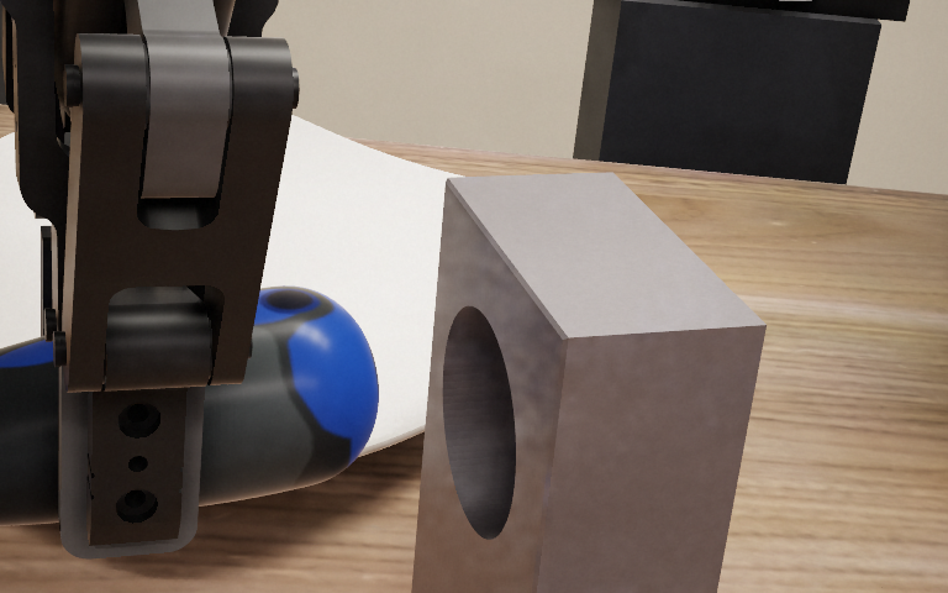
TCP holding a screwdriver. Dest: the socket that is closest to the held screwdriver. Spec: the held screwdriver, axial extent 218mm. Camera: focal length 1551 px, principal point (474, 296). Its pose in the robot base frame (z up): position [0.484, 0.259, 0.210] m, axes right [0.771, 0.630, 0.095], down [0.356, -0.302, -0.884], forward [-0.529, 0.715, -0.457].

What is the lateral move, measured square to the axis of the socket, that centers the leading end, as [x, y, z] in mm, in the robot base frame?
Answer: [9.0, -6.0, -5.8]

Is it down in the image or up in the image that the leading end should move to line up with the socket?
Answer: Down

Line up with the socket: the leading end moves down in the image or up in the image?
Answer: Down

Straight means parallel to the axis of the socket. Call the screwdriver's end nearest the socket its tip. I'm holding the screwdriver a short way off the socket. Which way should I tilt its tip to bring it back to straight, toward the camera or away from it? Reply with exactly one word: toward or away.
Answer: away

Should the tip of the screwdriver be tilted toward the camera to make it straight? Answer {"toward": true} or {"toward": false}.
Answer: {"toward": false}

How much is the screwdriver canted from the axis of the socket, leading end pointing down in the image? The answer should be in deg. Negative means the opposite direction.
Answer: -6

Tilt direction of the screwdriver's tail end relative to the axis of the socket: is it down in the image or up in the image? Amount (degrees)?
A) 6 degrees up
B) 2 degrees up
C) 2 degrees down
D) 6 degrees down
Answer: D

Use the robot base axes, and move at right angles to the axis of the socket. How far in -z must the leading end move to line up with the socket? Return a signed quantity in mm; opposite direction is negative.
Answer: 5.8
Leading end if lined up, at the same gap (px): (386, 429)
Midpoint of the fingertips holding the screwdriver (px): (114, 443)

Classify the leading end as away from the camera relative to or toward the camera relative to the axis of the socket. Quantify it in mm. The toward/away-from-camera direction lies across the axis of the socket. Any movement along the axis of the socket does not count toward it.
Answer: Away, 6.0 mm
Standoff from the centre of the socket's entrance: 17.0 mm
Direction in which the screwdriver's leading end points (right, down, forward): [0.95, -0.16, 0.26]
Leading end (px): (374, 370)
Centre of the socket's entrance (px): (476, 421)

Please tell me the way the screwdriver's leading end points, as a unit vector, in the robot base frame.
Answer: [0.54, 0.84, 0.11]

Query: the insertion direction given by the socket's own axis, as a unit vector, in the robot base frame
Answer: [0.56, 0.83, 0.00]
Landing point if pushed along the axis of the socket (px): (462, 364)
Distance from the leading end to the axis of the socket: 12.3 mm
